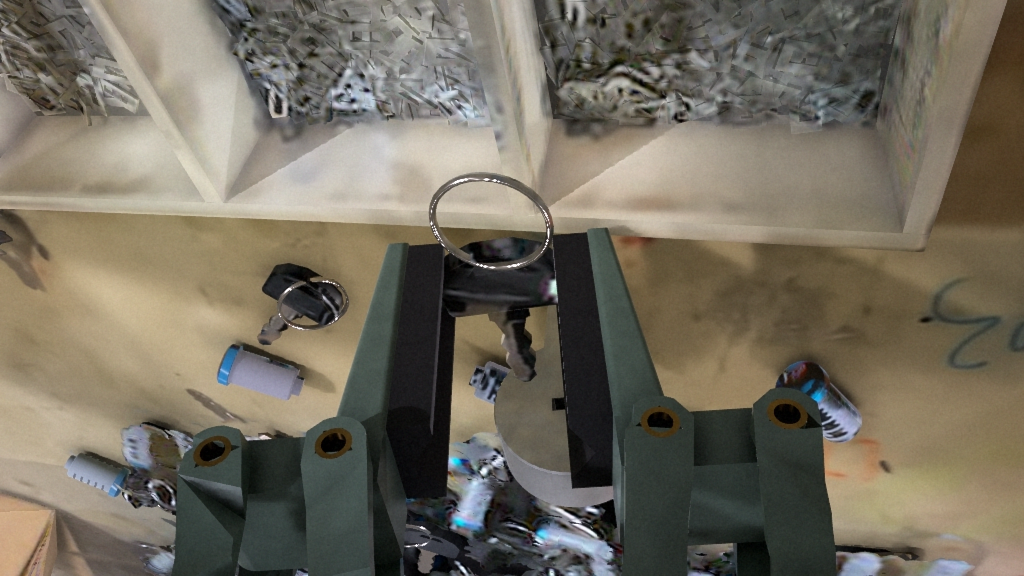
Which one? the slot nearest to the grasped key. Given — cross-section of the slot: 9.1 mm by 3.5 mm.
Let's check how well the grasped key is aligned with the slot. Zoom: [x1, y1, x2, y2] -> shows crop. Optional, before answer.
[430, 260, 630, 460]
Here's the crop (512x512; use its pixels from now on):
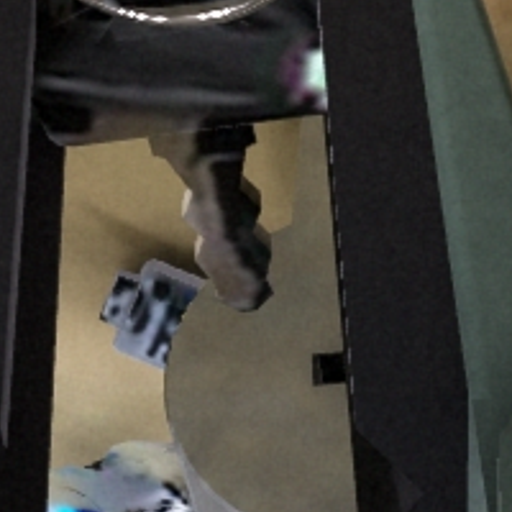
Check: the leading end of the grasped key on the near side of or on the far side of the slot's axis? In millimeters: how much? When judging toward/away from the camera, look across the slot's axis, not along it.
2 mm to the far side
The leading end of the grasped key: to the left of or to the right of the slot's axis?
Left
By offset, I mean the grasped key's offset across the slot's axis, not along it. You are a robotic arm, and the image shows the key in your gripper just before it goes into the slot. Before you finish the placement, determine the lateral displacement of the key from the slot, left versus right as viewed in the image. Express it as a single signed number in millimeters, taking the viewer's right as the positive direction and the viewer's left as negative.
-10 mm
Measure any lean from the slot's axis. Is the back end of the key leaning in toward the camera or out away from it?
toward
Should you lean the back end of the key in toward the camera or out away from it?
away
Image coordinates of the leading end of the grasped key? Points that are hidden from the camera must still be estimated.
(248, 303)
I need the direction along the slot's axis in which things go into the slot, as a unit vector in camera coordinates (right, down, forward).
[0.15, 0.66, 0.73]
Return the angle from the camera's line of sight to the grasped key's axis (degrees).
30.5
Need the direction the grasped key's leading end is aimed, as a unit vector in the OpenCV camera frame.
[0.15, 0.58, 0.80]
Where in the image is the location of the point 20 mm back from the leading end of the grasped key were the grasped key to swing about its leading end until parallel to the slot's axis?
(219, 181)
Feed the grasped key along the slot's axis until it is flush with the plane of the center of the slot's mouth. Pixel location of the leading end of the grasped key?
(263, 368)
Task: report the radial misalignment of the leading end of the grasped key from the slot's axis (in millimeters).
11
